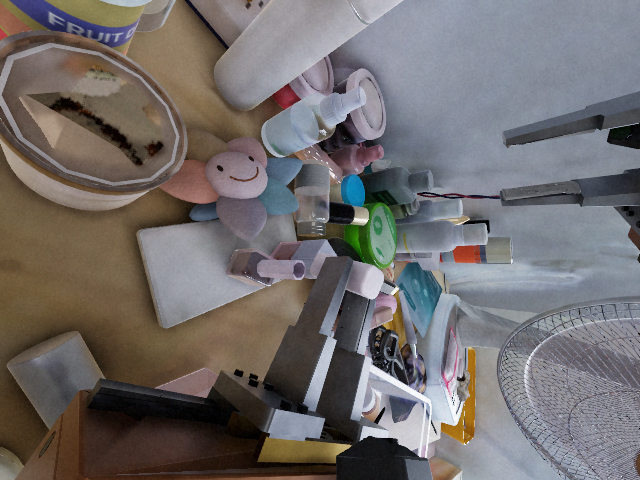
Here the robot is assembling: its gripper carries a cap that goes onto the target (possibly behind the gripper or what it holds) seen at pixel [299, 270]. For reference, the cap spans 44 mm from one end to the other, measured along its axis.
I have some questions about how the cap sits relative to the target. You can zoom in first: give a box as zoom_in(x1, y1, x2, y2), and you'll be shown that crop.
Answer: zoom_in(270, 170, 430, 330)
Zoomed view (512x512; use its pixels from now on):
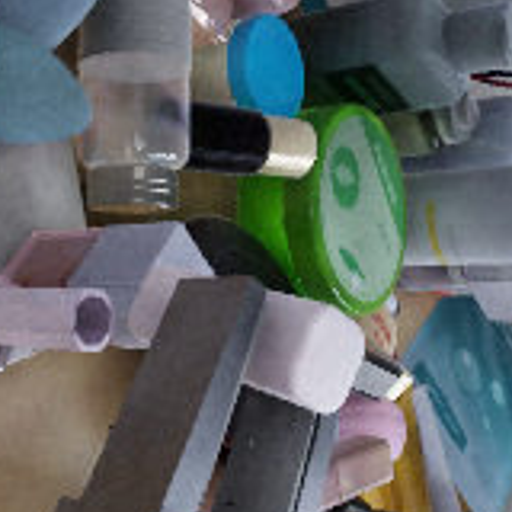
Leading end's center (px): (163, 308)
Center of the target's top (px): (93, 320)
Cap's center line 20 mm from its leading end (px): (230, 329)
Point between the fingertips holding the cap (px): (264, 328)
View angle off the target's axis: 44 degrees
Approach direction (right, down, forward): [-0.76, 0.05, 0.65]
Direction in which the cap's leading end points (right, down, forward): [-0.61, -0.11, 0.78]
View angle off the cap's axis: 40 degrees
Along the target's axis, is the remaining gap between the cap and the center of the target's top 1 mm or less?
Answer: No
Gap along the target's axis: 16.3 mm
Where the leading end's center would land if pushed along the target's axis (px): (107, 306)
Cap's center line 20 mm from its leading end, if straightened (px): (244, 311)
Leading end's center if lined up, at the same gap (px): (149, 323)
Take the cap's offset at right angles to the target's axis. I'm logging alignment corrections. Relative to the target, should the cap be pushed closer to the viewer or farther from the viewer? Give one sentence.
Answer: It should be pushed closer to the viewer.
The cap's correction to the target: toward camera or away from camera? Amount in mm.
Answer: Toward camera, 4.1 mm.
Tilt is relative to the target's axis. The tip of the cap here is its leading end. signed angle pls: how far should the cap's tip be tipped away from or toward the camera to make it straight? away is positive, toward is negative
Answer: -10°
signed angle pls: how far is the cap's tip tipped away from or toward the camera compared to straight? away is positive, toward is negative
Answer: +10°
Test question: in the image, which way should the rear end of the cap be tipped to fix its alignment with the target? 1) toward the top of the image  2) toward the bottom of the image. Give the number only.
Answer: 1
